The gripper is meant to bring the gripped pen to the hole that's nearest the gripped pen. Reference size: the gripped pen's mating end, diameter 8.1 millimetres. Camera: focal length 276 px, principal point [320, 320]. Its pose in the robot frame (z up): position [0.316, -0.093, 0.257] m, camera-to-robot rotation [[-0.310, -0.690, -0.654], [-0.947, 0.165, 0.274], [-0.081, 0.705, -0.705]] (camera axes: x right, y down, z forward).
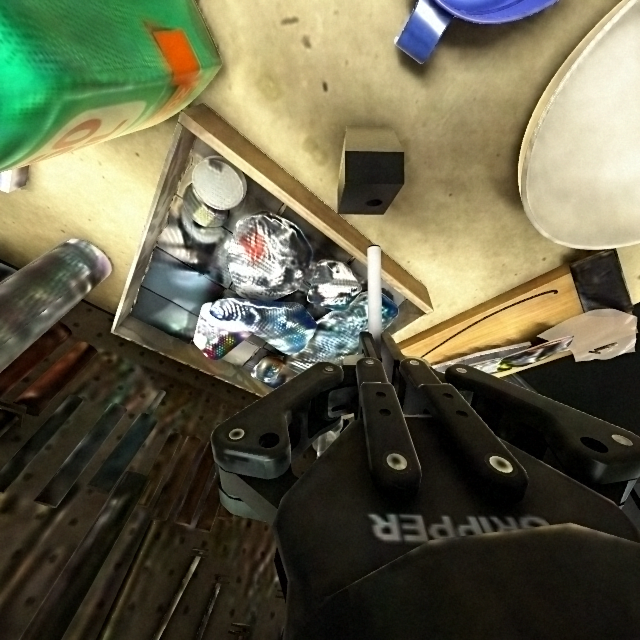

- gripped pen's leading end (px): [374, 246]
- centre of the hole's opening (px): [374, 203]
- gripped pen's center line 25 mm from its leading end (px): [374, 286]
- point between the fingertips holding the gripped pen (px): [372, 346]
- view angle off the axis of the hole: 66.7 deg
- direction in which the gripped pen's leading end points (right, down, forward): [0.02, -0.99, 0.14]
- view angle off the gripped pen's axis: 67.1 deg
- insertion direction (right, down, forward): [0.00, -1.00, 0.01]
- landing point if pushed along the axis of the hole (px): [373, 201]
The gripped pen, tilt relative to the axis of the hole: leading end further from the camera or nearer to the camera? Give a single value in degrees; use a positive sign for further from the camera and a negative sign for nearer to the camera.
7.6
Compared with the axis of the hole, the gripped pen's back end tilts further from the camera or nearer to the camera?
nearer
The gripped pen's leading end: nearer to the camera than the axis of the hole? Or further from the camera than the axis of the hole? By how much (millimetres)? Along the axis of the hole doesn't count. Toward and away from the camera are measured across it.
2 mm nearer
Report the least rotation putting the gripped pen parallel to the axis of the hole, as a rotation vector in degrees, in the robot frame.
[-2, -7, 0]
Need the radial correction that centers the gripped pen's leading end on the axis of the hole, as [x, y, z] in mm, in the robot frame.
[-1.4, 0.1, -1.4]
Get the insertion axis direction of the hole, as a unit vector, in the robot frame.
[0.68, -0.16, -0.71]
